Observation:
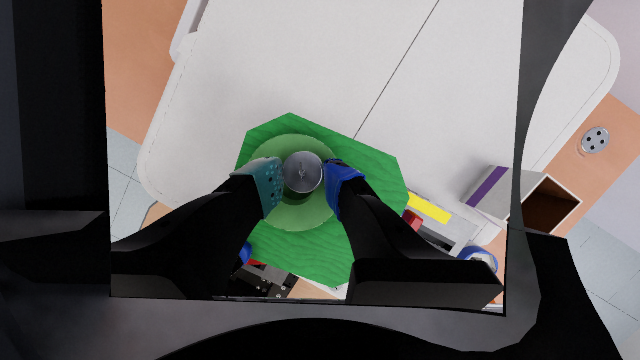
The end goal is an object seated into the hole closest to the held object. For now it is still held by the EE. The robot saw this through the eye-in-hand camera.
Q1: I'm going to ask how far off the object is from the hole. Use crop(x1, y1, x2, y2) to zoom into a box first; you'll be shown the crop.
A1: crop(250, 100, 380, 230)
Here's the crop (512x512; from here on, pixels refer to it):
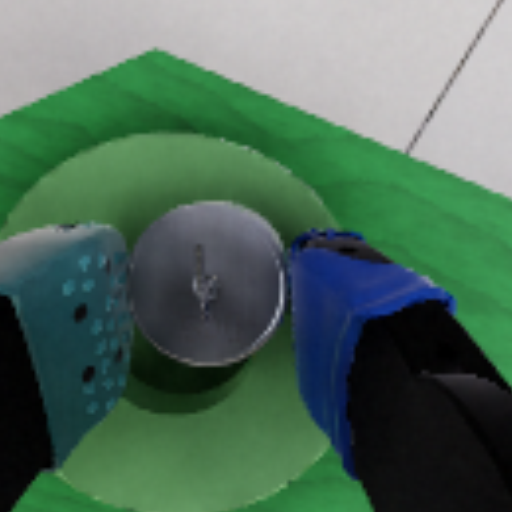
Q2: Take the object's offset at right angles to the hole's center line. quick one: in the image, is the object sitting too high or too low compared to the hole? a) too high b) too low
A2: a
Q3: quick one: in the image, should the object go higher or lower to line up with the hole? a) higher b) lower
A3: b
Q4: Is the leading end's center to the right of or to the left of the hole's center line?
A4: Right
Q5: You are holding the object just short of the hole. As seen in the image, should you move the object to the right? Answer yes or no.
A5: No
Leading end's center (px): (216, 275)
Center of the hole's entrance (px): (172, 334)
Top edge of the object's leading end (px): (215, 200)
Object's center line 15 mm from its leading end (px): (206, 287)
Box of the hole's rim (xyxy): [89, 251, 256, 415]
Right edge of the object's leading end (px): (290, 275)
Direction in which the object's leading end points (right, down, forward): [0.03, -0.17, 0.98]
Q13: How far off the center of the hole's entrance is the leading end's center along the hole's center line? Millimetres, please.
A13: Hard to tell at this size: probably 0 to 10 mm. A closer look would settle it.
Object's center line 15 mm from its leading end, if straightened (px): (207, 290)
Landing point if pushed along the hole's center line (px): (217, 273)
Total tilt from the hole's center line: 2°
